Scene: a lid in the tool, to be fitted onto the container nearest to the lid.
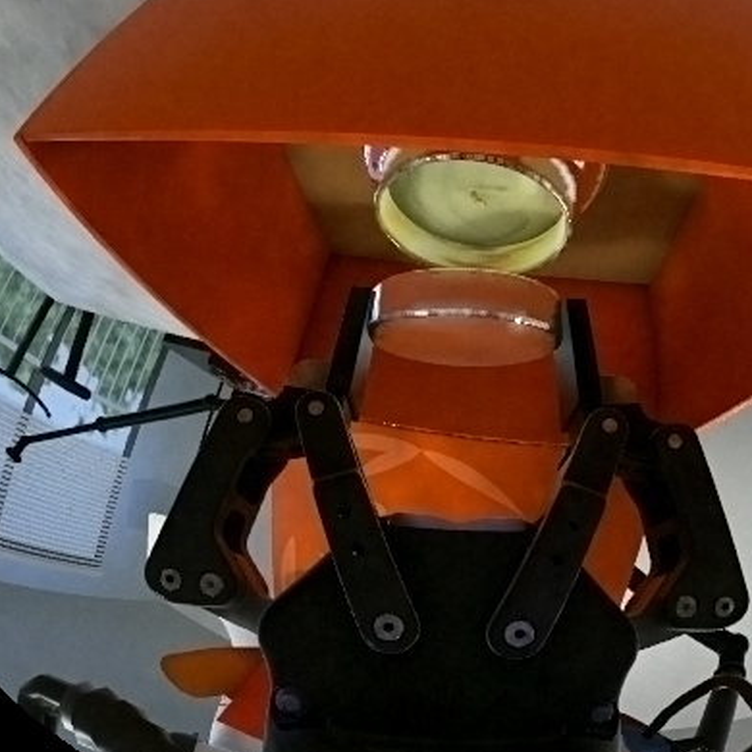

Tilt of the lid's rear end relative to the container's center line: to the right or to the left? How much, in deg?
6° right
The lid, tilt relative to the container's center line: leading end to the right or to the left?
left
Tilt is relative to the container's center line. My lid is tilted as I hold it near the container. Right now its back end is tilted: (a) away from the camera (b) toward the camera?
a
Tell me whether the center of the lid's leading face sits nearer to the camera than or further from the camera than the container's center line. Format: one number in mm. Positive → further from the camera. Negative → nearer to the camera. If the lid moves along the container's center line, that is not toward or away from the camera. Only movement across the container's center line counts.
29.5
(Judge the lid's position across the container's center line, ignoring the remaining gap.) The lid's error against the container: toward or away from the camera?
Away
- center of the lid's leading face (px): x=465, y=307
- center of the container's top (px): x=470, y=228
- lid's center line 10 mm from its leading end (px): x=463, y=335
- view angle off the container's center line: 54°
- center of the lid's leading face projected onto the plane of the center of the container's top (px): x=469, y=279
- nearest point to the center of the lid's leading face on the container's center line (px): x=465, y=259
